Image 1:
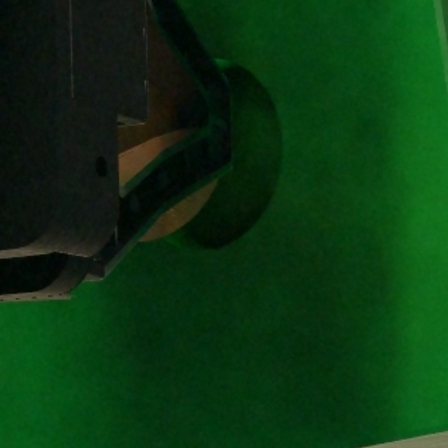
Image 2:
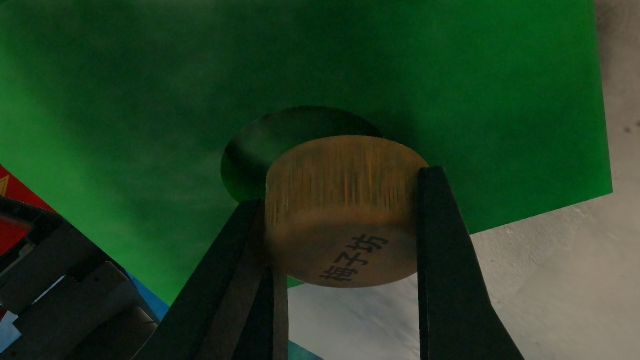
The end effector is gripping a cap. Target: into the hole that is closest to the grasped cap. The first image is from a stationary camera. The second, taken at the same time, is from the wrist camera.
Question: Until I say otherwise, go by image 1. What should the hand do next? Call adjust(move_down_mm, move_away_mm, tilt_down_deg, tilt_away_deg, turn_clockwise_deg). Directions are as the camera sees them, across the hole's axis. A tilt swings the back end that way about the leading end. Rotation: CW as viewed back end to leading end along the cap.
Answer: adjust(-1.5, -7.4, 10, 5, 0)
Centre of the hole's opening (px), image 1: (203, 154)
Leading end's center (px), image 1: (148, 154)
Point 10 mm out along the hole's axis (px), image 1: (166, 148)
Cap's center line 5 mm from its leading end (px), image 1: (132, 146)
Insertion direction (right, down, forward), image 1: [0.56, 0.08, 0.83]
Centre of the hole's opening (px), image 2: (306, 169)
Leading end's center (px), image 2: (348, 182)
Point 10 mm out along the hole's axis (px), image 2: (310, 210)
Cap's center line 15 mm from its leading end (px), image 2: (350, 256)
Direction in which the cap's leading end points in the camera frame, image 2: [0.00, -0.85, 0.52]
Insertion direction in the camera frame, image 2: [-0.08, -0.74, 0.66]
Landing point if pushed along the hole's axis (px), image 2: (345, 161)
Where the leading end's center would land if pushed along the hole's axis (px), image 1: (167, 157)
